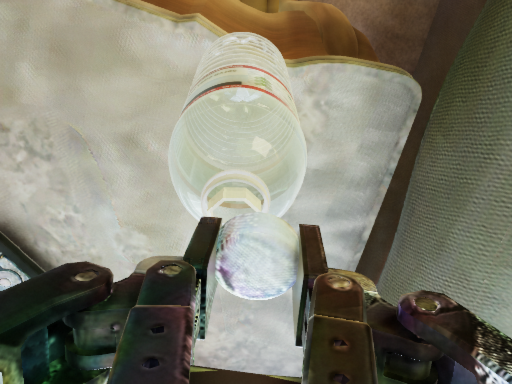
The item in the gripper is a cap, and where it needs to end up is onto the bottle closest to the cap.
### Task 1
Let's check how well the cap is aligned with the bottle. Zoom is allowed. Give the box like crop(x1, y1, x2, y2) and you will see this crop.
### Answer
crop(140, 140, 330, 330)
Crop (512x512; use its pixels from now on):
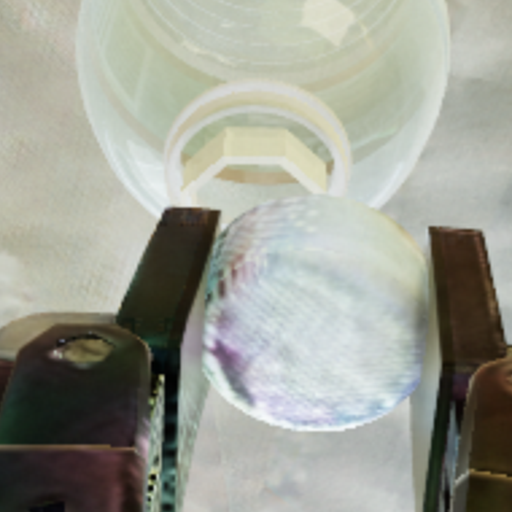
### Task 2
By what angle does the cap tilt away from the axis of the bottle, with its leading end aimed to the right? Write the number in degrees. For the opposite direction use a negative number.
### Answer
4
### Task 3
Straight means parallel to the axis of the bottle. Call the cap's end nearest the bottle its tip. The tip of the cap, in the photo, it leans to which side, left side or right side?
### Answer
right
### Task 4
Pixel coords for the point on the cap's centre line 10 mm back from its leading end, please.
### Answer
[312, 345]
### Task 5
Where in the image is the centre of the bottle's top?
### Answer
[254, 217]
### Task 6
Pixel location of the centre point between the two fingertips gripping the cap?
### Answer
[316, 287]
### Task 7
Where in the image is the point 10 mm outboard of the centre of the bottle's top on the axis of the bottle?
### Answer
[251, 259]
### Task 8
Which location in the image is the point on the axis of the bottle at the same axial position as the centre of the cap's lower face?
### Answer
[246, 353]
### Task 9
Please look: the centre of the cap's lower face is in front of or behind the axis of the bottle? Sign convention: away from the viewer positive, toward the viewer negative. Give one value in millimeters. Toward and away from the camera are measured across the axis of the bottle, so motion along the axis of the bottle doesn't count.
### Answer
-10
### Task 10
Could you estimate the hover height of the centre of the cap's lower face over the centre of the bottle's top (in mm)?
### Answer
29 mm
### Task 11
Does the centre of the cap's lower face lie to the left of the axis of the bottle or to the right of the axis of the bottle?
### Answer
right
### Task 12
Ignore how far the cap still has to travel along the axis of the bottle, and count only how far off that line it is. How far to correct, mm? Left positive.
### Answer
8 mm
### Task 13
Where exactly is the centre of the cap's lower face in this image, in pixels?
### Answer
[316, 288]
